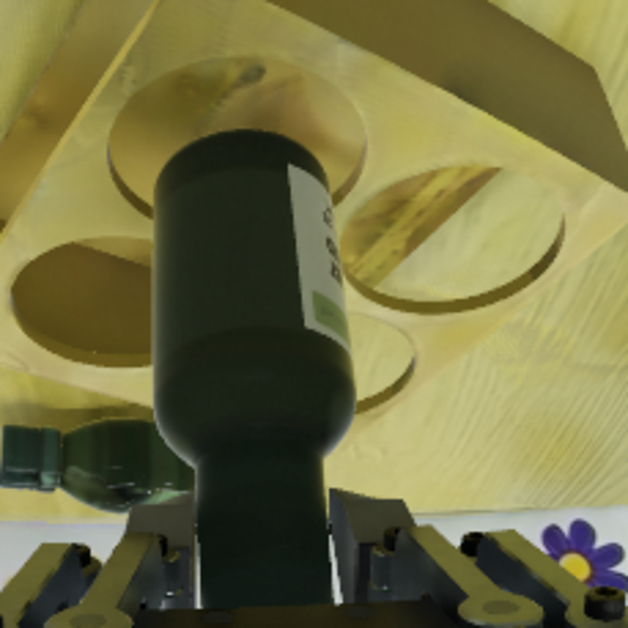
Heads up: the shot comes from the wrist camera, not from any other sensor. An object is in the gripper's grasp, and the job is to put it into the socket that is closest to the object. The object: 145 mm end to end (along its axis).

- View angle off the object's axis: 47.6°
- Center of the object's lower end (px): (240, 181)
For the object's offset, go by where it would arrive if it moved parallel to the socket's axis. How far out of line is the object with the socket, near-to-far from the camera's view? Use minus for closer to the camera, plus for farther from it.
+7 mm
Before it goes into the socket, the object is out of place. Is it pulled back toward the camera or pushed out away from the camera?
Pushed out
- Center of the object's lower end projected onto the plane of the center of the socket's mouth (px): (240, 174)
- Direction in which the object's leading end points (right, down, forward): [-0.04, -0.85, 0.53]
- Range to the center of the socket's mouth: 27.2 cm
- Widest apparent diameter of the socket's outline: 261 px
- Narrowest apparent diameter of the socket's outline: 183 px
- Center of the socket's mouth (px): (237, 156)
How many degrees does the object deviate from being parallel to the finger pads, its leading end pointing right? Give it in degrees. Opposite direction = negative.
-0.8
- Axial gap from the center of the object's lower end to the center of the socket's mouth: 0.003 m
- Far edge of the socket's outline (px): (241, 241)
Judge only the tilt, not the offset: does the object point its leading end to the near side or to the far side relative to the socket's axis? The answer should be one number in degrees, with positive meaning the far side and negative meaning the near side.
-1.2
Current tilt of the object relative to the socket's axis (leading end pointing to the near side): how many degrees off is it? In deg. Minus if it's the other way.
1.2
